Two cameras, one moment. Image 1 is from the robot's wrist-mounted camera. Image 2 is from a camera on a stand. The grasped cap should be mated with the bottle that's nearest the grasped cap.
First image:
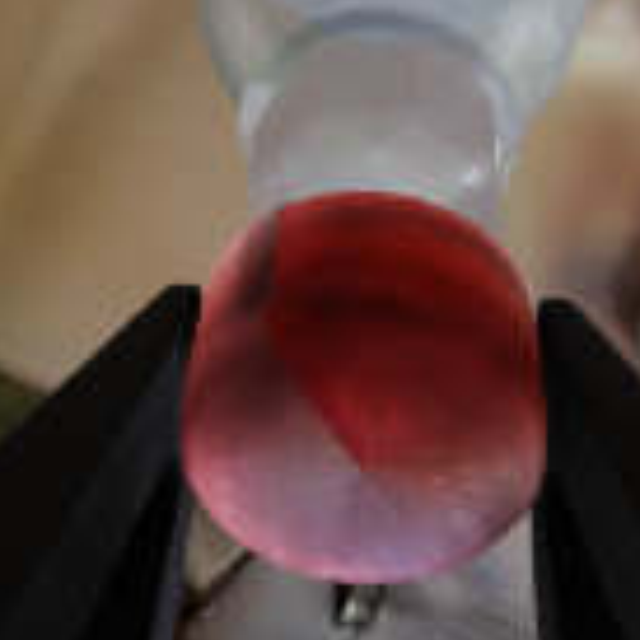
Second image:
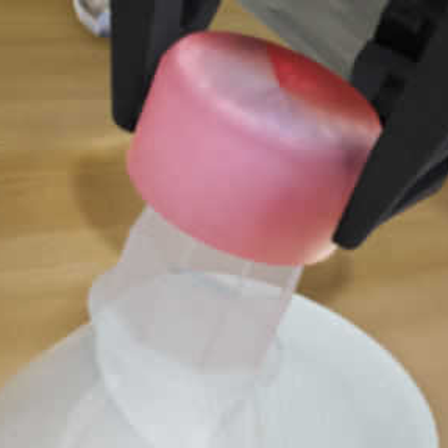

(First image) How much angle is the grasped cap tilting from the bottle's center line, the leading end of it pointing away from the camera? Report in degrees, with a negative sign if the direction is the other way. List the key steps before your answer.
If it were straight, the grasped cap would be seen about 42° from end-on
It's seen about 42° from end-on
Its rear end leans 42 - 42 = 0°
Final answer: 0
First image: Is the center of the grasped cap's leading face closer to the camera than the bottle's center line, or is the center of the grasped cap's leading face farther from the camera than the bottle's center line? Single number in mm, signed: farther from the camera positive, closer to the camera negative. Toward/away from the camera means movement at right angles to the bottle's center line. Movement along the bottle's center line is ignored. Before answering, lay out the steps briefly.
The first image: leading end at [368, 328], bottle at [374, 215]
The second image: leading end at [234, 193], bottle at [218, 247]
Let g be the gap along the axis, d the offset away from the first image's camera, and s the offset to the right in the first image
s ≈ 0.1 mm
In the first image it looks 10.8 mm out along the axis: 0.61 g + 0.8 d = 10.8
In the second image it looks 7.8 mm out along the axis: 0.87 g - 0.49 d - 0.1 s = 7.8
Solving: g = 11.6 mm, d = 4.7 mm
Final answer: 4.7
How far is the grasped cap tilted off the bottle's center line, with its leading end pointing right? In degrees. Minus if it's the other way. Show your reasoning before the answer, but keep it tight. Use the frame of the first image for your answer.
Leading end at [368, 328]
10 mm back along its center line: [366, 405]
If it were straight, that would be at [363, 406]
The difference has a component of 2.1 px right
At about 11.25 px/mm, that's 2.1 / 11.25 = 0.2 mm
Its rear end leans asin(0.2 / 10) = 1° that way, so its leading end points left
Final answer: -1
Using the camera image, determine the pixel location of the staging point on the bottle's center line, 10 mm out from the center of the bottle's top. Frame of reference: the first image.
[370, 279]
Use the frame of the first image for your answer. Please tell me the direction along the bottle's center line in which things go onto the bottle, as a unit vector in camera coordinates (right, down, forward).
[0.05, -0.50, 0.86]
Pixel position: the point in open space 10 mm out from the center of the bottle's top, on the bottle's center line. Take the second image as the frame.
[242, 191]
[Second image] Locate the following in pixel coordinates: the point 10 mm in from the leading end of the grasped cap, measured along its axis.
[261, 132]
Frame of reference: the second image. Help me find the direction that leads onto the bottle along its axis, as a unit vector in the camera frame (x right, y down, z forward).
[-0.34, 0.78, 0.52]
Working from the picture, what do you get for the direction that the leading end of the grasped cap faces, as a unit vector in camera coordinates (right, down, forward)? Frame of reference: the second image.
[-0.35, 0.78, 0.52]
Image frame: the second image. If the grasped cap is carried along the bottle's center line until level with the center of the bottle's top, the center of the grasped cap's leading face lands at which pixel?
[207, 260]
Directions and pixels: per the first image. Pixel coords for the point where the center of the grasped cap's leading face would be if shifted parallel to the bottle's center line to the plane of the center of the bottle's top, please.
[372, 251]
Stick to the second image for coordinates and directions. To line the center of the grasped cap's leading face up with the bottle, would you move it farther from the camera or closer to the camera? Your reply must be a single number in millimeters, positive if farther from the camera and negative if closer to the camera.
4.6
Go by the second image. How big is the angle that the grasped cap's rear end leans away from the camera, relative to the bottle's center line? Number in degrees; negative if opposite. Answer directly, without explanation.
0
